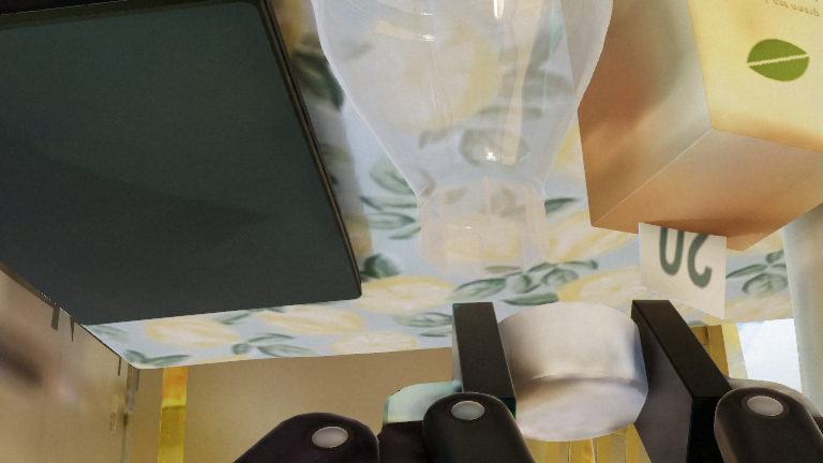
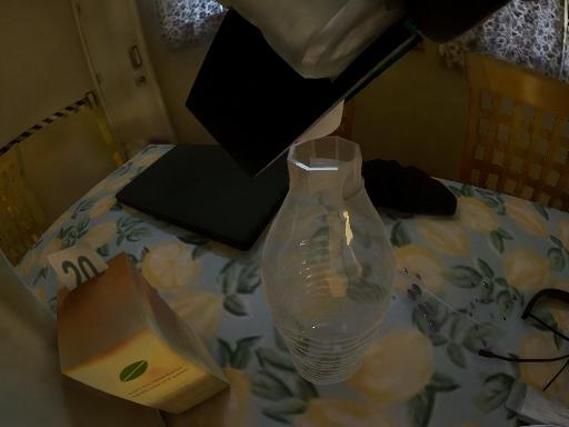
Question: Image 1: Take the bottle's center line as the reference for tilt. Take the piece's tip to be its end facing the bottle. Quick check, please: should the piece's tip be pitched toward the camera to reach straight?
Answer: Yes
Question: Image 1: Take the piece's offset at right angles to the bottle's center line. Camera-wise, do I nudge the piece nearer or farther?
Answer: nearer
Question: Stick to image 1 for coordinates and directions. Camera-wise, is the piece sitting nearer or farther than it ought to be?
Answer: farther
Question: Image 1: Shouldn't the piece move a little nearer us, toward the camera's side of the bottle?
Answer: Yes
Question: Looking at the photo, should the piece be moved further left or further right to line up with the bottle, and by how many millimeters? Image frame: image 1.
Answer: Further left, 12 mm
